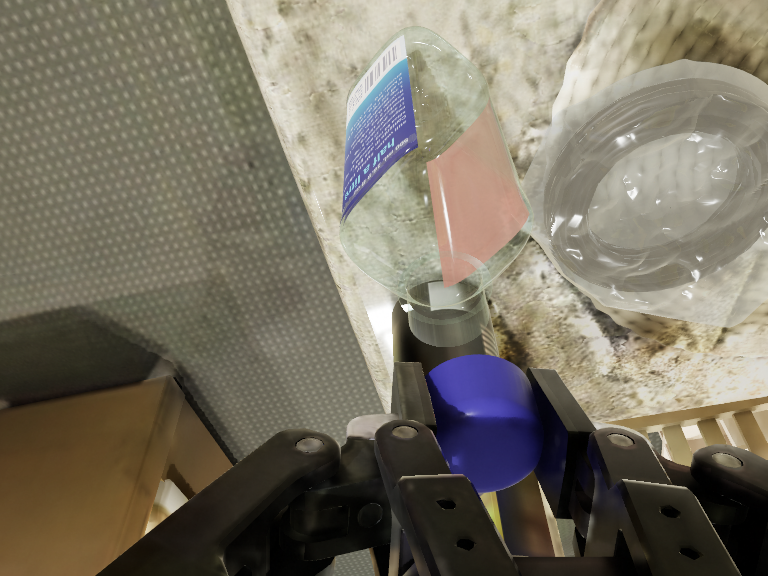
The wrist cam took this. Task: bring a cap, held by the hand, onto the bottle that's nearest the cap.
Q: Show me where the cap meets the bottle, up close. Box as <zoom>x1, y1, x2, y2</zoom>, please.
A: <zoom>250, 180, 620, 550</zoom>
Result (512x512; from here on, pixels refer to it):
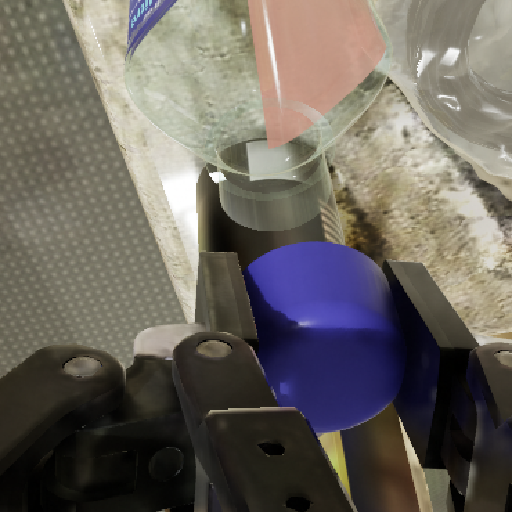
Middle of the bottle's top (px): (275,193)
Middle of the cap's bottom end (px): (308,304)
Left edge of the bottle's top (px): (219,201)
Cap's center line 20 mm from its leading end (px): (323,384)
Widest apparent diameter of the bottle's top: 113 px
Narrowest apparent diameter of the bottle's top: 80 px
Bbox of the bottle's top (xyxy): [219, 151, 331, 231]
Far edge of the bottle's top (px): (281,231)
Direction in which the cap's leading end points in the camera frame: [-0.01, -0.53, 0.85]

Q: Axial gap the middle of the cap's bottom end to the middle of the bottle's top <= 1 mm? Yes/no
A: No
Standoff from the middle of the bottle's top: 3.7 cm
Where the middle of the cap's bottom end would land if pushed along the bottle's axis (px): (287,172)
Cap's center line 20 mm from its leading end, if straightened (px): (323,395)

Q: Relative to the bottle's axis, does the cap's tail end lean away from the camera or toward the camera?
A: Toward

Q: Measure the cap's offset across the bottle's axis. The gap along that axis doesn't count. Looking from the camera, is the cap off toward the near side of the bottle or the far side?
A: Near side

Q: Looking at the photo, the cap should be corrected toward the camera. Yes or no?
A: No

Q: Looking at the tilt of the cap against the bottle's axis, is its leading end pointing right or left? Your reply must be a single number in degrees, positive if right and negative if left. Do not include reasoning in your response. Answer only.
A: -1
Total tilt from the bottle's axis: 9 deg
